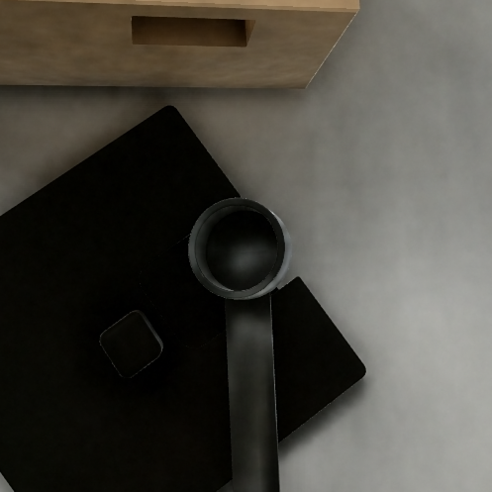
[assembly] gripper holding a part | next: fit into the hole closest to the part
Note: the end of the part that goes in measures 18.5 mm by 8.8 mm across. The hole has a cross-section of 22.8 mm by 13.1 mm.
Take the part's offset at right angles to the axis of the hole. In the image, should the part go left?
Yes
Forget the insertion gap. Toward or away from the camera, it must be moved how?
Toward the camera
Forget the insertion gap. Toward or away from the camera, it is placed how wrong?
Too far away from the camera
